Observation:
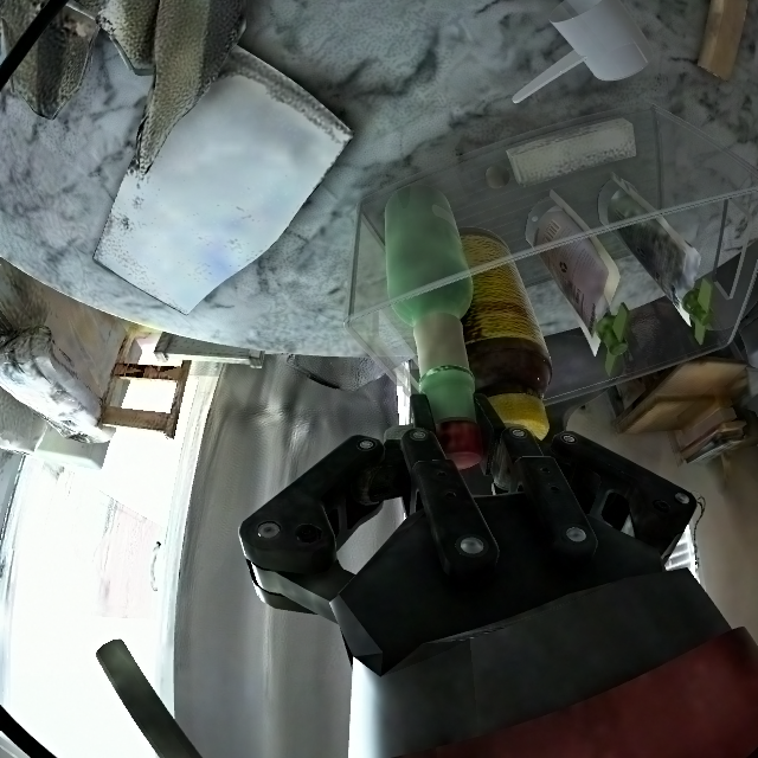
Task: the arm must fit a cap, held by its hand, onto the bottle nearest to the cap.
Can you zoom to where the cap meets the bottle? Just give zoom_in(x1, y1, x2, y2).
zoom_in(400, 390, 520, 510)
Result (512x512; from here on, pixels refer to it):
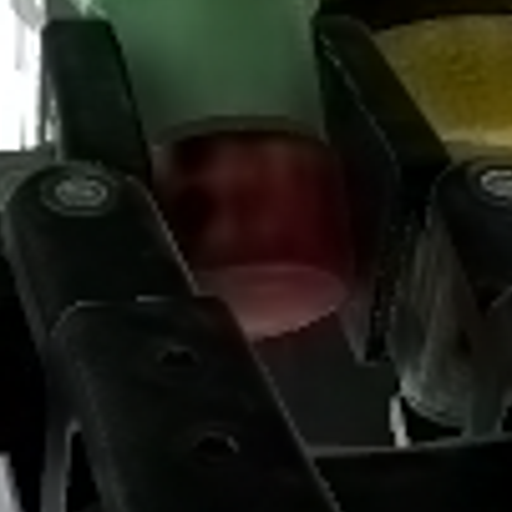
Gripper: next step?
Move the cap 2 mm away from the camera. Then push it straight on.
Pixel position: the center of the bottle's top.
[223, 165]
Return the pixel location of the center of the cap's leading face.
[223, 181]
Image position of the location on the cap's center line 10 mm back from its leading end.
[234, 273]
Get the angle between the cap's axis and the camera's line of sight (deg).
65 deg
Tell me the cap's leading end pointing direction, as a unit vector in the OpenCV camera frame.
[-0.02, -0.83, 0.56]
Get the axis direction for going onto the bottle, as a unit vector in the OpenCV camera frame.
[-0.01, -0.82, 0.57]
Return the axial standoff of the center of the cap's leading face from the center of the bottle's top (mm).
3 mm
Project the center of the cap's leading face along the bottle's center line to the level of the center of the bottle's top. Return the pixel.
[219, 155]
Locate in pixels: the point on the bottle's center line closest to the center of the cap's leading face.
[226, 191]
